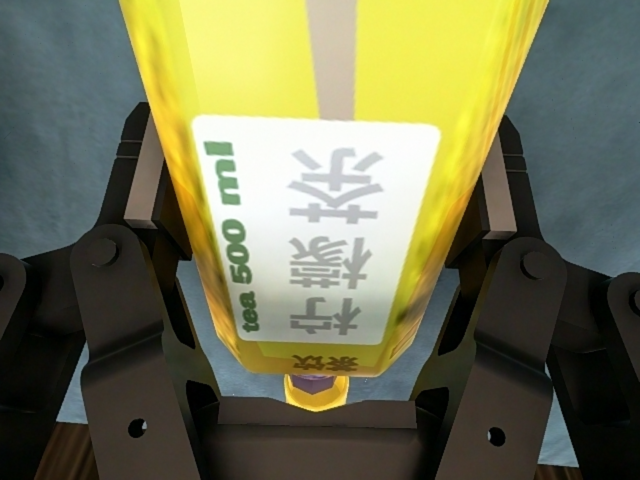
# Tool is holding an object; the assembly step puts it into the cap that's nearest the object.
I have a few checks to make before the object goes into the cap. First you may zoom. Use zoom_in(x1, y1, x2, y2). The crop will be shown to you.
zoom_in(200, 220, 430, 450)
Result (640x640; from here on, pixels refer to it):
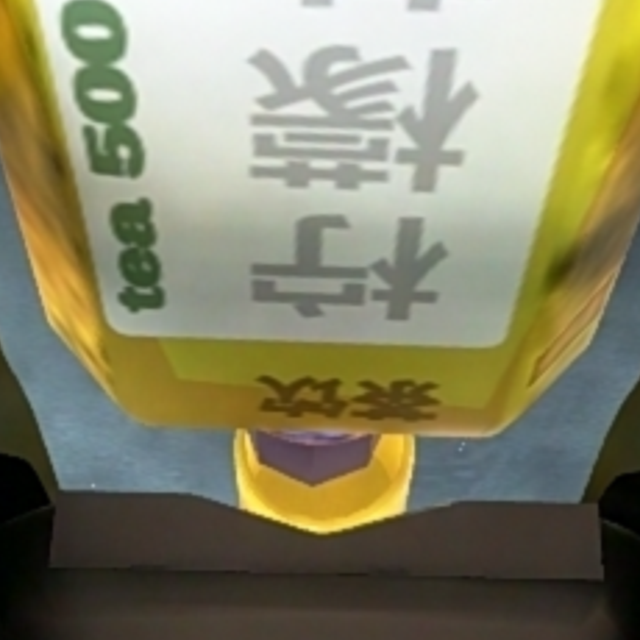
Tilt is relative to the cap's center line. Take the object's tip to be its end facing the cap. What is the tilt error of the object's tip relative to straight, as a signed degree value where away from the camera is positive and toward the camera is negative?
+2°
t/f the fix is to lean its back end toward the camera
false
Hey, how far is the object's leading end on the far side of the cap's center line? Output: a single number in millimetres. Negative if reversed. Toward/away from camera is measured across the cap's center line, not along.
2.4
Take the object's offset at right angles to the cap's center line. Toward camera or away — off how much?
2.4 mm away from the camera.
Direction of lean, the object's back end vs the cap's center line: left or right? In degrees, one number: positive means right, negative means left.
1
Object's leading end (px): (314, 412)
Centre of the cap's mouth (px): (324, 440)
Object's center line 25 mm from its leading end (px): (318, 334)
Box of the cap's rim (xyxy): [246, 370, 402, 518]
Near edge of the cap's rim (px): (323, 518)
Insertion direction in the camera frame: [-0.02, 0.72, 0.69]
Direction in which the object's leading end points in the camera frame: [-0.03, 0.69, 0.72]
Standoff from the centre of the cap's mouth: 4.5 mm
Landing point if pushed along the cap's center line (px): (314, 426)
